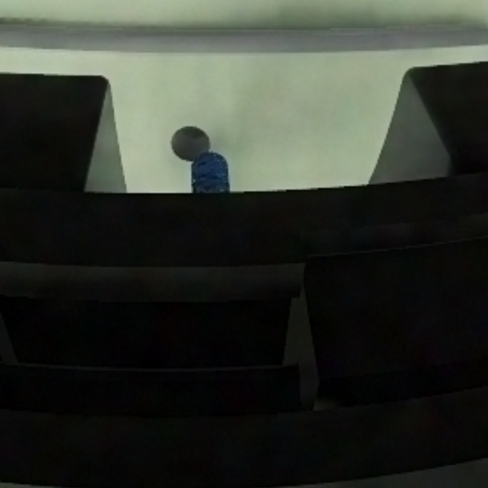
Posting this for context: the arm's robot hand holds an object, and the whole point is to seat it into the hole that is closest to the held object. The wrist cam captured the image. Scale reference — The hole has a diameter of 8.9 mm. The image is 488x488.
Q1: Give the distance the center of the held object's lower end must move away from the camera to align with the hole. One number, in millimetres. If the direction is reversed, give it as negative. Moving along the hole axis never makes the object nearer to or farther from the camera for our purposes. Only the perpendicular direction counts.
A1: -2
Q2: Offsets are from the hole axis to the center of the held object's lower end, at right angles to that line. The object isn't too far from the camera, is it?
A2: Yes, it is.
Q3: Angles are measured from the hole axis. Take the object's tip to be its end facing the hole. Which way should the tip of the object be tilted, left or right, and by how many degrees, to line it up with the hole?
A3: Right, 5.3 degrees
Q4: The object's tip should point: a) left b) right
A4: b
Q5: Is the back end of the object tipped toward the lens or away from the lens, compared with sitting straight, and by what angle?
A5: Away from the lens, 4.7°
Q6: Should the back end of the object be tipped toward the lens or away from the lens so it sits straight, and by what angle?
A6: Toward the lens, 4.7°
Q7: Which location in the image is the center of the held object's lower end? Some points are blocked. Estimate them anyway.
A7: (209, 165)
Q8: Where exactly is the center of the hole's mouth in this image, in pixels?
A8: (190, 144)
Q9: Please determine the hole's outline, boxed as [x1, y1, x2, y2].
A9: [171, 127, 209, 161]
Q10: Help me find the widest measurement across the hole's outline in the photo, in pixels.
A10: 39 px
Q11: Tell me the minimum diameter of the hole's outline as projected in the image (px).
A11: 34 px
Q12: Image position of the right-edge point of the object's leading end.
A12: (227, 167)
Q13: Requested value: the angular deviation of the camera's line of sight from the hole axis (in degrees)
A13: 24.7°
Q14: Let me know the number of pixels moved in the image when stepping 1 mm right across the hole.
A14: 4.3
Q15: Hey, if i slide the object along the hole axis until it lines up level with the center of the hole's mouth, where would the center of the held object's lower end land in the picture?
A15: (210, 156)
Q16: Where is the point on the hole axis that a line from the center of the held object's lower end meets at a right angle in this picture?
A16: (188, 153)
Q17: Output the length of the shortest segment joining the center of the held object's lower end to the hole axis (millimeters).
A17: 6 mm
